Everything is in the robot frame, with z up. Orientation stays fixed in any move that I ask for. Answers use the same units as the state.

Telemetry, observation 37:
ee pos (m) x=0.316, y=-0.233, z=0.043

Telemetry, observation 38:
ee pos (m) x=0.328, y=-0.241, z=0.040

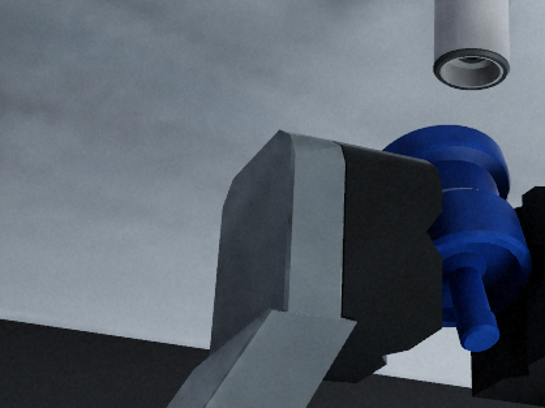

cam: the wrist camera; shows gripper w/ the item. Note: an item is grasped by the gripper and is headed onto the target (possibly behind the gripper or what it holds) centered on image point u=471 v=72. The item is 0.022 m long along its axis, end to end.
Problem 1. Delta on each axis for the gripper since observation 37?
x=0.012, y=-0.008, z=-0.003
